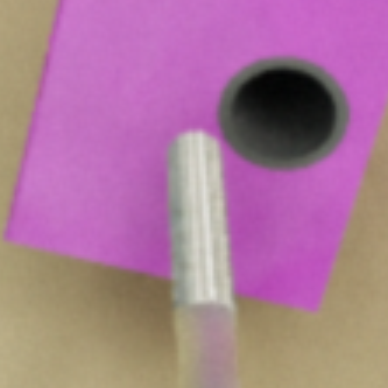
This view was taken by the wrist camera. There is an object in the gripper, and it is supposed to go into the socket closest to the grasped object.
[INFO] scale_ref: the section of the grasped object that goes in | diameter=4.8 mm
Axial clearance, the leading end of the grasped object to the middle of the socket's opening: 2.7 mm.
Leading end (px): (194, 150)
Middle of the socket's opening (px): (283, 114)
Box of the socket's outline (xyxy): [230, 68, 336, 159]
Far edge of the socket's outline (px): (279, 160)
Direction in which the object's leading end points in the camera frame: [-0.06, -0.44, 0.90]
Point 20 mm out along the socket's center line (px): (279, 244)
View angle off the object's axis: 32°
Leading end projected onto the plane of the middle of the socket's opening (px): (195, 134)
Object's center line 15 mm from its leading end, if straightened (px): (182, 249)
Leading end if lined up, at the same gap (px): (282, 130)

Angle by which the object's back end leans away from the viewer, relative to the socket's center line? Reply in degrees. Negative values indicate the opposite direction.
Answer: 0

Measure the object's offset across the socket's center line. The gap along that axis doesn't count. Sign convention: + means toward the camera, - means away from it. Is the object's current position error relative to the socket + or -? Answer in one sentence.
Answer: The error is -.

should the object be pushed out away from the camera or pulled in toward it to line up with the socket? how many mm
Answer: pulled in toward the camera, 3 mm

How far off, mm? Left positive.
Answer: 8 mm

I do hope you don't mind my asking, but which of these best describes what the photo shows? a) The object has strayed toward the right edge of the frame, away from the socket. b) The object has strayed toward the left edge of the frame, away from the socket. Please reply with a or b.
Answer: b

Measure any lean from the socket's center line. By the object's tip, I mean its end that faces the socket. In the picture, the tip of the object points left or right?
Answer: left

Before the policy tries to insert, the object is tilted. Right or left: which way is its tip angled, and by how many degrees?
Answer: Left, 6 degrees
